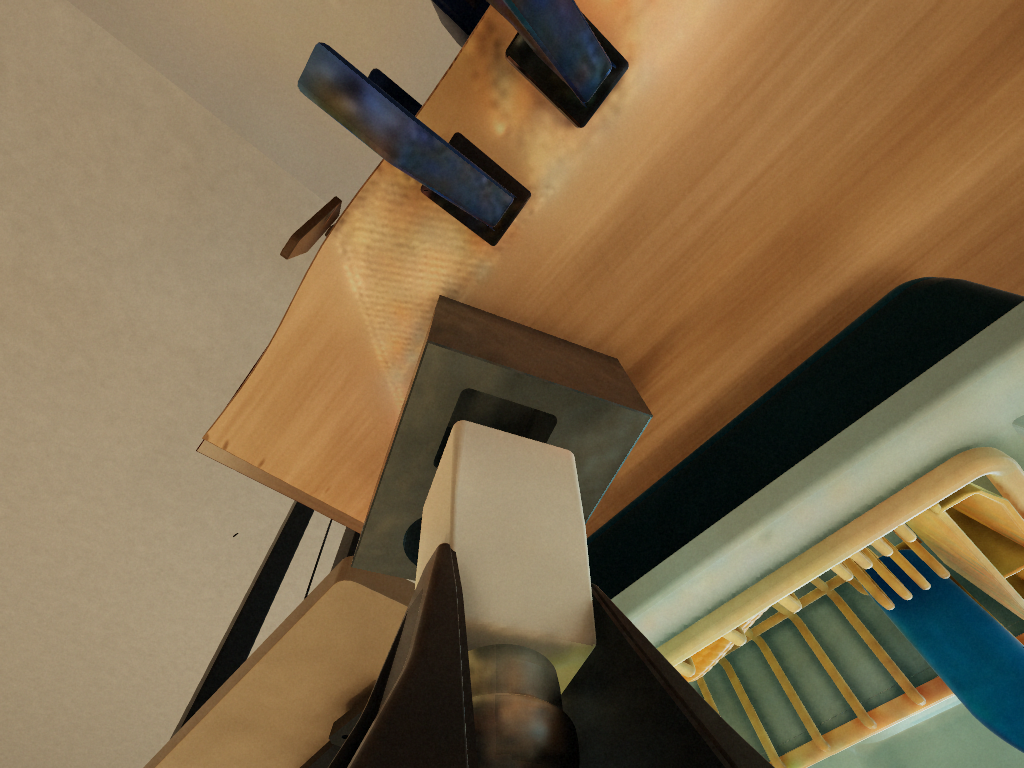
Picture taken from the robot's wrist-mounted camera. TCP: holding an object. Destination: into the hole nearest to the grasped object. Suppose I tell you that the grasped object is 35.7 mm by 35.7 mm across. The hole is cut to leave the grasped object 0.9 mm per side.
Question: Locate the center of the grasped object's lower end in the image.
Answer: [496, 481]

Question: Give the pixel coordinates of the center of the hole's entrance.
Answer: [494, 442]

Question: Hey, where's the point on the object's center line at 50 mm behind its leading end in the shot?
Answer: [498, 648]

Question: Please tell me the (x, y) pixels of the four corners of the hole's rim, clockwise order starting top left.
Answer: [463, 386], [560, 416], [521, 491], [431, 467]

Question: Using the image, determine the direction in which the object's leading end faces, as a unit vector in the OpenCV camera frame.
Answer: [-0.04, -0.46, 0.89]

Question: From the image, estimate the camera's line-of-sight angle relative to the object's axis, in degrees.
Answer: 40 deg

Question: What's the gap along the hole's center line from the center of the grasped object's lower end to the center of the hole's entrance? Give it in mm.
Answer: 36.6 mm

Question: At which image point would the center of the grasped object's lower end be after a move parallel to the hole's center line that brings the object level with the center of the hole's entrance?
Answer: [493, 415]

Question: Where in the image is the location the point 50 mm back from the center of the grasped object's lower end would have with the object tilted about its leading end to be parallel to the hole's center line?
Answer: [504, 649]

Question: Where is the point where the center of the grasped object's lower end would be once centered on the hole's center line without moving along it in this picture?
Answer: [497, 512]

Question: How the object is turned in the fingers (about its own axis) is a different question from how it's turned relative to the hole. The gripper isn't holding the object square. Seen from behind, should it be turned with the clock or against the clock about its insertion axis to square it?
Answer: It should be turned with the clock.

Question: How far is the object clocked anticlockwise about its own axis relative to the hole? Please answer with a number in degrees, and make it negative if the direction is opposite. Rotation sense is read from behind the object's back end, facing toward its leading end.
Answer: +2

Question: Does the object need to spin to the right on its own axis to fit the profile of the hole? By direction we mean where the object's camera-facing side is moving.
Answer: yes

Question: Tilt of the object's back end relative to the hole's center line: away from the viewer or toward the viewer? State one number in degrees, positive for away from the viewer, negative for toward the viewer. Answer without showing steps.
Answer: 0

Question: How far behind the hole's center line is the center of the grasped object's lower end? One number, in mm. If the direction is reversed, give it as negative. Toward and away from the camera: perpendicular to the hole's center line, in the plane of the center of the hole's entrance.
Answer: -11.7

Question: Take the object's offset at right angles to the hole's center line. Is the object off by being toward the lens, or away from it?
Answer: Toward the lens, 11.7 mm.

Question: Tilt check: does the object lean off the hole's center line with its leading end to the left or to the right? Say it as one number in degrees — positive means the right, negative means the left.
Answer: +1

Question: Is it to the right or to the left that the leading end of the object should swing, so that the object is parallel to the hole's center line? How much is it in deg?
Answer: left, 1 deg
